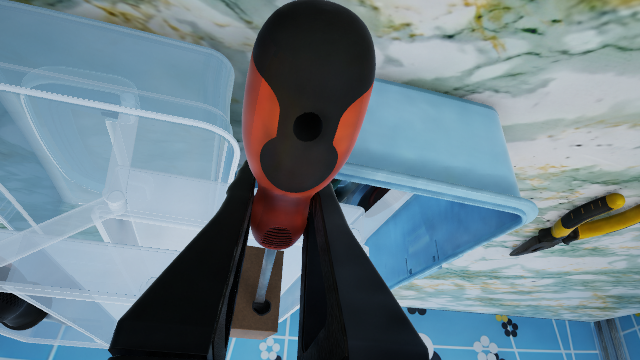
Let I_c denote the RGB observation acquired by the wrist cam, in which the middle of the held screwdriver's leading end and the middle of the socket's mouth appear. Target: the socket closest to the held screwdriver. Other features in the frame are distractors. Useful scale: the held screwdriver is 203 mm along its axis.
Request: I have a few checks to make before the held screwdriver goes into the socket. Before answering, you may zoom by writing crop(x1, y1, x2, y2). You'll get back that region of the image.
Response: crop(200, 260, 300, 360)
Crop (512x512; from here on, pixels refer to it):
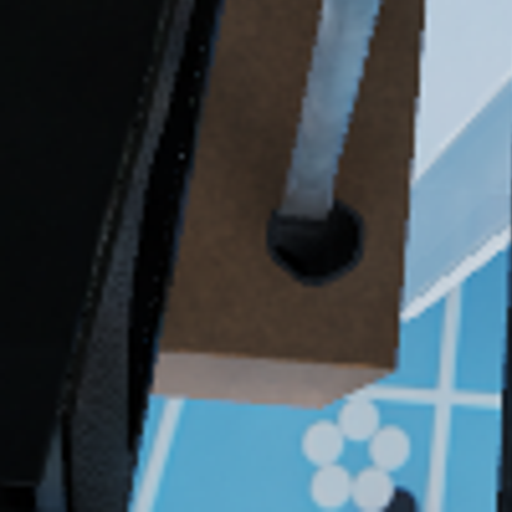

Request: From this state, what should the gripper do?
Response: Tilt the held screwdriver's tail end 8° to the right and 7° toward the bottom of the picture, pivoting on its leading end. Move the held screwdriver 2.6 mm to the right. Then guide it straight in.
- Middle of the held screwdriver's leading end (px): (300, 224)
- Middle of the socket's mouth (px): (316, 236)
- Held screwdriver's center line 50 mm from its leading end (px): (333, 73)
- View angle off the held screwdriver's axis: 17°
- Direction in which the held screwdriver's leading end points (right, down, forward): [-0.19, 0.55, 0.81]
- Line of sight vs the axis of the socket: 15°

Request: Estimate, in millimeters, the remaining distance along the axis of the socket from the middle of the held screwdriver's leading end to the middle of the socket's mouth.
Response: Can't tell exactly from nearly end-on: roughly 0 to 27 mm. A side view would help.
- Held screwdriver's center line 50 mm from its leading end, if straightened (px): (400, 135)
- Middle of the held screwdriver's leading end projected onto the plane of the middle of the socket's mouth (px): (295, 228)
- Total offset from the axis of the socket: 2.7 mm
